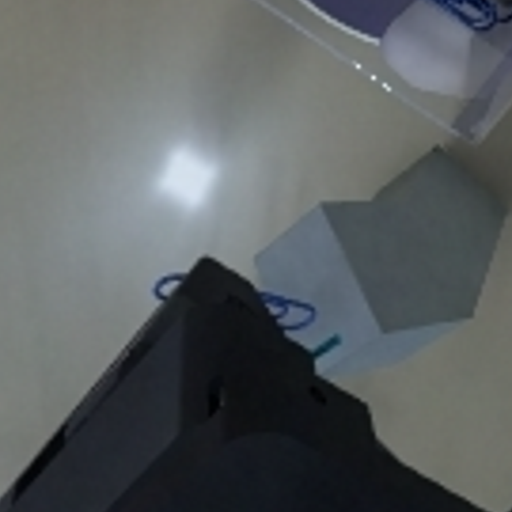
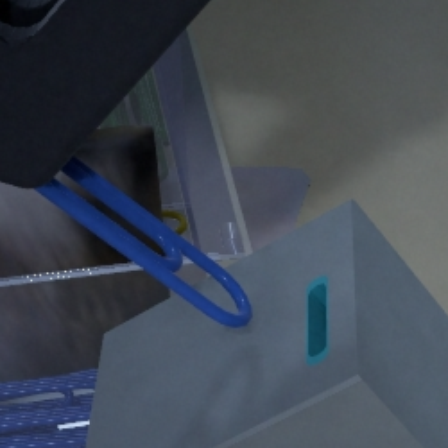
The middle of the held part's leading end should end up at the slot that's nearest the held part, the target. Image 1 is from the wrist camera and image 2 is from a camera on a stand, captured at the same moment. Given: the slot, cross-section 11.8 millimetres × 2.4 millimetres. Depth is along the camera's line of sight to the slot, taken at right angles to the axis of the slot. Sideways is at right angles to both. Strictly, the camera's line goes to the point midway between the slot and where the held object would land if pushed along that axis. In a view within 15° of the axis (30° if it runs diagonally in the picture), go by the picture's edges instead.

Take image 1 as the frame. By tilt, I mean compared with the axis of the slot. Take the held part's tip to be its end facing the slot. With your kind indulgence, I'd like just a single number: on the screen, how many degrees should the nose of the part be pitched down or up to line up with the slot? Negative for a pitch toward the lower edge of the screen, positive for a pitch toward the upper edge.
+15.6°
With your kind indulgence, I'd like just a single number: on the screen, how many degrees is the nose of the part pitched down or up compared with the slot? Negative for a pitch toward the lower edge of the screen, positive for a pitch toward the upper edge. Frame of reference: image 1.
-15.6°
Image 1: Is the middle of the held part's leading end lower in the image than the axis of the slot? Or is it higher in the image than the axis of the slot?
higher
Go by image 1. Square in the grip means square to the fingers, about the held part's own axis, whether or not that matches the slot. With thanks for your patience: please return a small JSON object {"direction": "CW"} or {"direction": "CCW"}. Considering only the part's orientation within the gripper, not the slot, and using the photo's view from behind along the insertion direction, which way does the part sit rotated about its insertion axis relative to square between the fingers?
{"direction": "CW"}
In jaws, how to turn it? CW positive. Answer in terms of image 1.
-5.6°
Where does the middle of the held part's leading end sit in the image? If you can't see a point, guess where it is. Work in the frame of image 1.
(311, 321)
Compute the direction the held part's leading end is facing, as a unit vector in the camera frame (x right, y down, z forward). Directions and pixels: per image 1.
[0.77, 0.33, 0.55]
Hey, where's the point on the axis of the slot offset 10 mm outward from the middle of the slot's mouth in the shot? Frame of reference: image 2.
(263, 258)
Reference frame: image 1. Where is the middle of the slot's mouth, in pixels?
(325, 347)
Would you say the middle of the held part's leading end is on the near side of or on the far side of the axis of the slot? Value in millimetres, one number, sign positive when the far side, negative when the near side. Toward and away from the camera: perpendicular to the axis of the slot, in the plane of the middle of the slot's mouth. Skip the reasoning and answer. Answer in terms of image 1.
0.4
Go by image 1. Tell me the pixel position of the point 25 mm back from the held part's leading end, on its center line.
(240, 303)
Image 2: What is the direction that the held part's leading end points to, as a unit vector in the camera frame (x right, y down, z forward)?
[0.72, 0.57, 0.40]
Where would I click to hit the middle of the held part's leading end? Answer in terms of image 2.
(250, 317)
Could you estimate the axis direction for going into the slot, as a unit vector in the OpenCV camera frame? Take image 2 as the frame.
[0.52, 0.63, 0.58]
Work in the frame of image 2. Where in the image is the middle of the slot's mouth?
(317, 319)
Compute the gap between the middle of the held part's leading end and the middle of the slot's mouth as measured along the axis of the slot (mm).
3.1
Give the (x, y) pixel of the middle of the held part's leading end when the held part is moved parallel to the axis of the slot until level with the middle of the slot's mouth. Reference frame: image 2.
(267, 334)
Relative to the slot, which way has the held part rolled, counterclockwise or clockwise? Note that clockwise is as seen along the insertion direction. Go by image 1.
counterclockwise
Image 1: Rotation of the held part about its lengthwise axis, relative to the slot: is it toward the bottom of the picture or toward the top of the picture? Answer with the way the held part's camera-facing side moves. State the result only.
up
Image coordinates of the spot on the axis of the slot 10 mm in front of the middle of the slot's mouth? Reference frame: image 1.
(298, 352)
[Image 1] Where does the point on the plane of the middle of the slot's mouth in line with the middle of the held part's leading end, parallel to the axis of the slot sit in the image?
(318, 320)
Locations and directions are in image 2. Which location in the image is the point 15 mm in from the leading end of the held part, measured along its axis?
(141, 236)
